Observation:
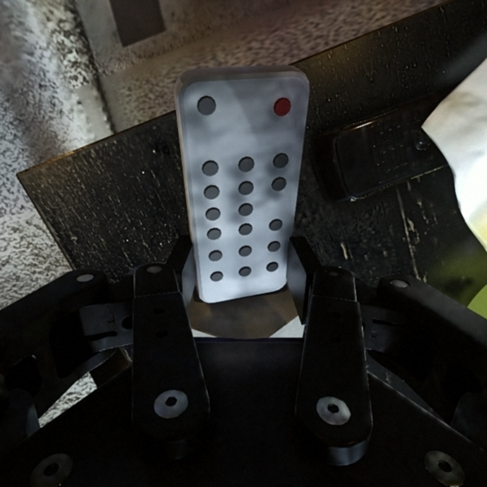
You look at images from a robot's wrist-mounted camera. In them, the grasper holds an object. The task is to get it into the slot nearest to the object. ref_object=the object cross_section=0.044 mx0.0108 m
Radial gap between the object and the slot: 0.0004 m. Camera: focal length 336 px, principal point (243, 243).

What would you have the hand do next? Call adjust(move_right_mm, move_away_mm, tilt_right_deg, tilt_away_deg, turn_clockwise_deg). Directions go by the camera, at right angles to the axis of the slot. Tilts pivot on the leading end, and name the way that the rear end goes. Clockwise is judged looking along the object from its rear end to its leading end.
adjust(-0.8, 15.1, 0, -2, 5)

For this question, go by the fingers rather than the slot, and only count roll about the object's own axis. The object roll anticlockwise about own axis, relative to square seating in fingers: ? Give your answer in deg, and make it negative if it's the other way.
14

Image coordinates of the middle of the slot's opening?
(240, 288)

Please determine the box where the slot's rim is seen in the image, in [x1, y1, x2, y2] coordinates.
[200, 277, 279, 300]

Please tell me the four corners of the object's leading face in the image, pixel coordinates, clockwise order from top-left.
(202, 291), (275, 278), (281, 291), (205, 305)

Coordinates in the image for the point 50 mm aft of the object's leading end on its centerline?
(242, 205)

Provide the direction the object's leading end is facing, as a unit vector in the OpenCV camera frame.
[-0.01, 0.79, 0.62]

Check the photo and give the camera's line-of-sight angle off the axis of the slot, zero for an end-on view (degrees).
42°

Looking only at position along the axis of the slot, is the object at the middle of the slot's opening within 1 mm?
No

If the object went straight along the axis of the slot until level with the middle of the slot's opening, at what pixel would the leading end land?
(242, 310)

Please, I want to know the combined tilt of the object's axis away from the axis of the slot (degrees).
2°
